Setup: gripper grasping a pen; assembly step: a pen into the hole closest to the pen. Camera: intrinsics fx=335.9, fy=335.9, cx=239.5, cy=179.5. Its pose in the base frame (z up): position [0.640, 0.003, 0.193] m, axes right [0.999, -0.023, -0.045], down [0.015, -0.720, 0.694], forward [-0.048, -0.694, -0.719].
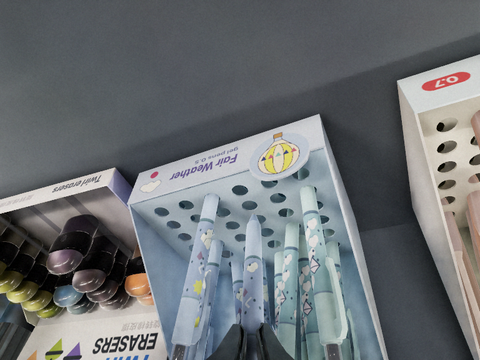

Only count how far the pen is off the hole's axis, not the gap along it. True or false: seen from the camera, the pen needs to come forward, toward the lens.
True
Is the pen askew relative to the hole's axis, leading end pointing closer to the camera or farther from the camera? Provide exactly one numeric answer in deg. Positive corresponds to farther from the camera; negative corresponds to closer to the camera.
15.5
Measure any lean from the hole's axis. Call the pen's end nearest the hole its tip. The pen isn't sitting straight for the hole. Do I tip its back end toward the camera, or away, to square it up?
Away
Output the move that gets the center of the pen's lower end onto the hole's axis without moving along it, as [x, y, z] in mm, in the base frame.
[-3.2, 2.6, 0.0]
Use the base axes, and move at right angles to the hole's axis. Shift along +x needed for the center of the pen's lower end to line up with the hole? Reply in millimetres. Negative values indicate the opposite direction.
-3.2
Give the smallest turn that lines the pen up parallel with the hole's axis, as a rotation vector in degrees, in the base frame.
[16, 0, 0]
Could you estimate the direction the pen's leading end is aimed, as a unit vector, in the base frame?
[0.00, -0.27, -0.96]
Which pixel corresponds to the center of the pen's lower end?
(253, 214)
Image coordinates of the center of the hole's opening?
(249, 205)
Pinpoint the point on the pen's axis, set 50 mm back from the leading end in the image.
(253, 261)
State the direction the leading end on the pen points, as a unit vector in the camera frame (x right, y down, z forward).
[0.05, -0.48, 0.88]
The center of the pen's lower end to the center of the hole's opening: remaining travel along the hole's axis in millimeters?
5.8 mm
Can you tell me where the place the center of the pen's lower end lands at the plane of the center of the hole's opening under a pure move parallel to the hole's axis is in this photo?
(254, 208)
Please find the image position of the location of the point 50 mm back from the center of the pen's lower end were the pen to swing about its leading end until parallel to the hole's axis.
(252, 276)
